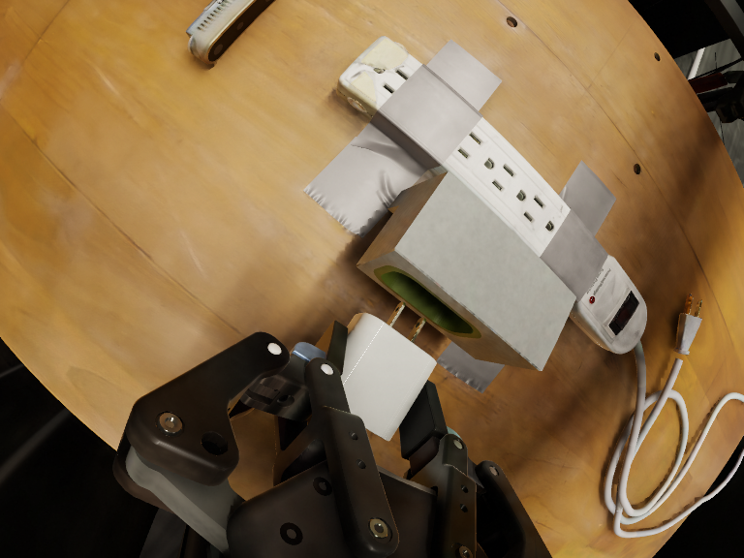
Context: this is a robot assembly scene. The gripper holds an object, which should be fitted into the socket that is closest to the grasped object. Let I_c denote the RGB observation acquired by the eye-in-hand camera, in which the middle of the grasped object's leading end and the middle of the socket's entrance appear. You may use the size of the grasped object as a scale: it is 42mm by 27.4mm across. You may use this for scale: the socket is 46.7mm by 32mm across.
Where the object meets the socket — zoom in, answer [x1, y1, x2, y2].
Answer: [340, 260, 550, 470]
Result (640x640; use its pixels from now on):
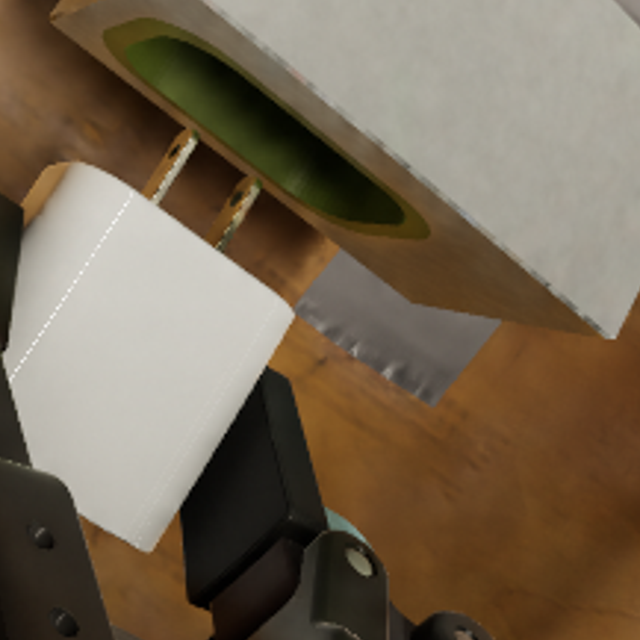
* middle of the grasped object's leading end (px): [223, 155]
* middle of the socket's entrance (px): [263, 136]
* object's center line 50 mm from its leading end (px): [48, 432]
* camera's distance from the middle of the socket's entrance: 17.0 cm
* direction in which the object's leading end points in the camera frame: [0.53, -0.79, 0.31]
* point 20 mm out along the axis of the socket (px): [190, 248]
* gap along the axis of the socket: 3.6 mm
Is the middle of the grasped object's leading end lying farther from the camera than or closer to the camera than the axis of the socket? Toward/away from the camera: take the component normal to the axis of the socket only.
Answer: farther
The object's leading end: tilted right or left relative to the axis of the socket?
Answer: left
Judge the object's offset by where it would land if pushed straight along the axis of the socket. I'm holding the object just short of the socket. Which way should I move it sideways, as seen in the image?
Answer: Right.
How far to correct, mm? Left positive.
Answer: -3.5 mm
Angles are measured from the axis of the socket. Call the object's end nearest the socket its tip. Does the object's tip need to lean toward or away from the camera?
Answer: It needs to lean toward the camera.
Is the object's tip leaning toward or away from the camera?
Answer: It's leaning away from the camera.
